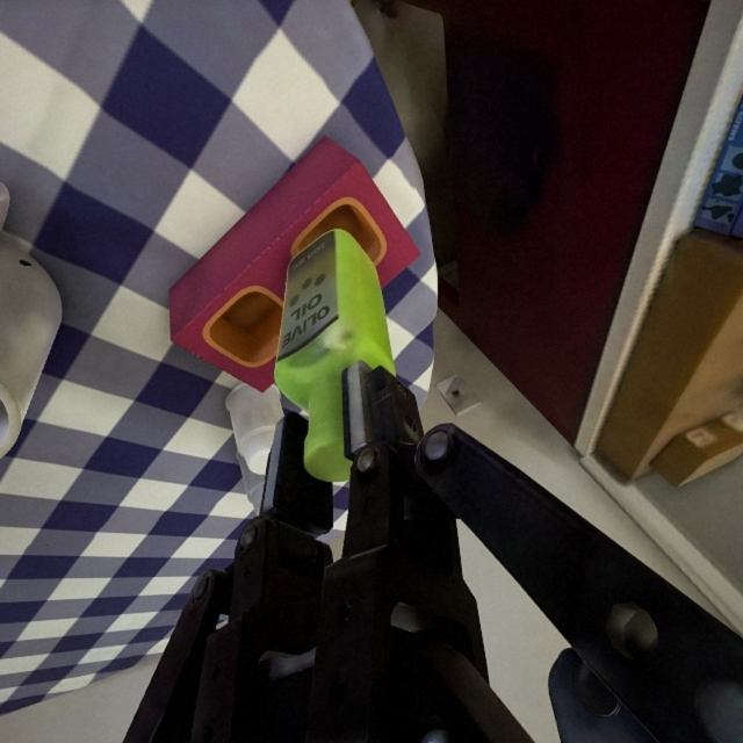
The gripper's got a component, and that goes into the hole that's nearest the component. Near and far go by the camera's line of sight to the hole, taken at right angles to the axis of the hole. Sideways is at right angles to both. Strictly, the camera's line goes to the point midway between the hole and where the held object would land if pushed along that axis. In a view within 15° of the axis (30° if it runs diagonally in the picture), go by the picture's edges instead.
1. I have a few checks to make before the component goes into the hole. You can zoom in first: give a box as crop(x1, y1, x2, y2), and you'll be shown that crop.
crop(130, 140, 590, 600)
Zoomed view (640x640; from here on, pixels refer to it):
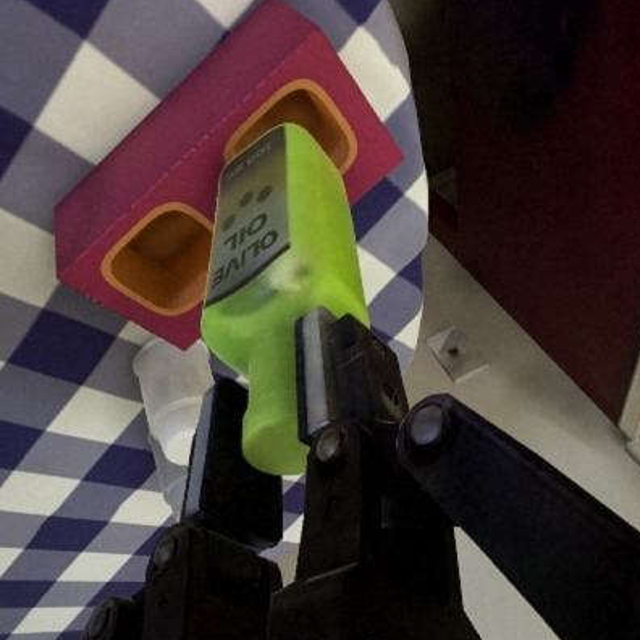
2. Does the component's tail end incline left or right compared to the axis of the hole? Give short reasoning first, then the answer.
Leading end at (282, 181)
50 mm back along its center line: (290, 260)
If it were straight, that would be at (331, 252)
The difference has a component of 37.1 px left
At about 3.18 px/mm, that's 37.1 / 3.18 = 11.7 mm
Its tail end leans asin(11.7 / 50) = 14° that way, so its leading end points right
Final answer: Left
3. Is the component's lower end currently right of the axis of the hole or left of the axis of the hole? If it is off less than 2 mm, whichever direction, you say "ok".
Left
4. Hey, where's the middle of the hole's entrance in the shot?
(293, 152)
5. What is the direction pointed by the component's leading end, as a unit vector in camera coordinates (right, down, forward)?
[-0.12, -0.68, 0.72]
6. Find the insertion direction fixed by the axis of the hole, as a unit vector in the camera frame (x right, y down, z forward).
[-0.38, -0.63, 0.68]
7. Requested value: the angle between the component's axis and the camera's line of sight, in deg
28°
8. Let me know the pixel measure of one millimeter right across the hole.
2.6
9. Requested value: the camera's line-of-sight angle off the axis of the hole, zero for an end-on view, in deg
30°
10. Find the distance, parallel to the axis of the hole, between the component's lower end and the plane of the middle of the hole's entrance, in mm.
11.3 mm
